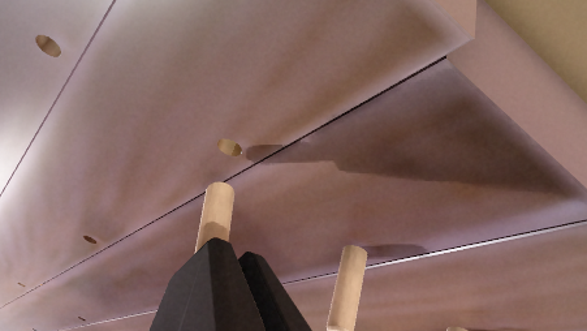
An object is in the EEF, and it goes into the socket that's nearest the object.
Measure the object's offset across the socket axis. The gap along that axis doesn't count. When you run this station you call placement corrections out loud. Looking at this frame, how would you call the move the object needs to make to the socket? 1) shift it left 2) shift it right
1
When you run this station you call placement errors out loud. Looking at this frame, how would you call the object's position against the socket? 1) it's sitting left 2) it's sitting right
2
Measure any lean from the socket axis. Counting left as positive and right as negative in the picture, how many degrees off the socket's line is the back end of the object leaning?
-13°
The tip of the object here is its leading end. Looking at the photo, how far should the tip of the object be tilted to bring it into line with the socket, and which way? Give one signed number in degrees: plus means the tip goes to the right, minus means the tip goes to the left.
13°
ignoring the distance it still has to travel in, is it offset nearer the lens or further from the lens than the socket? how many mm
further from the lens, 3.4 mm
